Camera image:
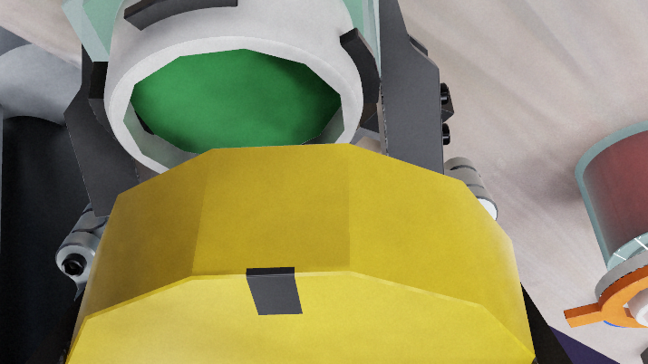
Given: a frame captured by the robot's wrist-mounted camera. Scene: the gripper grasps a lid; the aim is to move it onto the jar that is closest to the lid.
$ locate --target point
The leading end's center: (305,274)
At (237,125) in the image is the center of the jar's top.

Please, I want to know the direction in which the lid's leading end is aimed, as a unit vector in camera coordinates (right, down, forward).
[0.00, -0.77, 0.64]
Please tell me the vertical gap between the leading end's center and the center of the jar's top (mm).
29.5
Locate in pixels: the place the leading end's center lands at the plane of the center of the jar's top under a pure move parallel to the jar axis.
(295,124)
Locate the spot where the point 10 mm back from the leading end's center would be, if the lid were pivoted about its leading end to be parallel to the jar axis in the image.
(309,336)
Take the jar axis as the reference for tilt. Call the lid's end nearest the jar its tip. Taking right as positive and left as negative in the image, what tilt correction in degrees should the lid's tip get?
-5°
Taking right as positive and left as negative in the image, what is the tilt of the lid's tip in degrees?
5°
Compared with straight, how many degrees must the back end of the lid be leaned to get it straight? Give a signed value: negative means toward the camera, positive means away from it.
+6°
